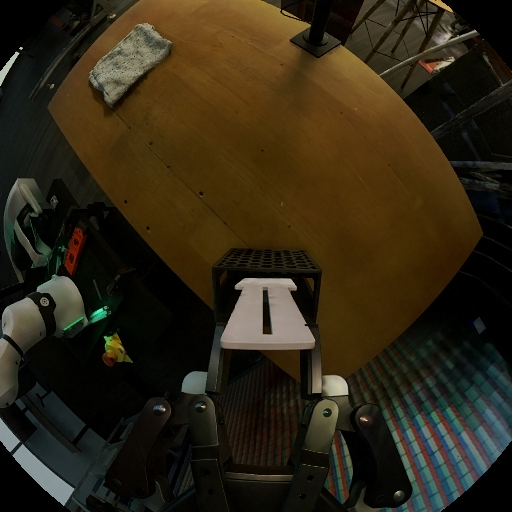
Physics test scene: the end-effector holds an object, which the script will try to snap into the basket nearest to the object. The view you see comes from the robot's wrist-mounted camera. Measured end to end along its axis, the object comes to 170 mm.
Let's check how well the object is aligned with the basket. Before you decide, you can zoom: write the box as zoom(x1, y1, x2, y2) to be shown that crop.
zoom(60, 160, 360, 460)
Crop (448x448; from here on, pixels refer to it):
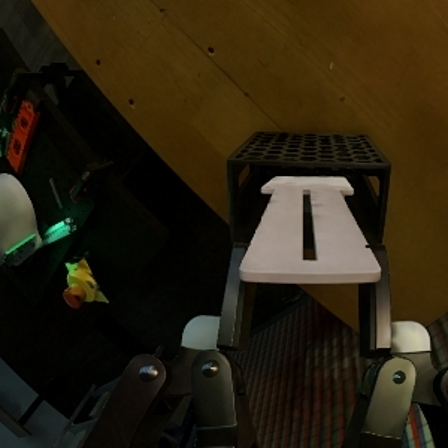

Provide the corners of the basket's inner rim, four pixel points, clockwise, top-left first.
(231,163), (385,168), (377,239), (234,234)

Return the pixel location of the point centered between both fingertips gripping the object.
(309,253)

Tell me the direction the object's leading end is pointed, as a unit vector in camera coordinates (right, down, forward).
[0.03, -0.04, 1.00]

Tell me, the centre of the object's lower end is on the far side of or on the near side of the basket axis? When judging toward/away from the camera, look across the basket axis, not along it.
Near side

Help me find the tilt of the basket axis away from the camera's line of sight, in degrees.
23

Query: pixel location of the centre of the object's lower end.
(310,194)

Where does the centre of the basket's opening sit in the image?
(307,204)

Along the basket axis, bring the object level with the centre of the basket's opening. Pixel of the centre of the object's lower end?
(310,192)

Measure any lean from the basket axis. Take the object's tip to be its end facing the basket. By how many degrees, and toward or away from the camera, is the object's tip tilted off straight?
10 degrees, away from the camera.

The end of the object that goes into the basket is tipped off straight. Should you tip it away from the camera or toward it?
toward

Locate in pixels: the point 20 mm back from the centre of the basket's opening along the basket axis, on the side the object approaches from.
(306,214)
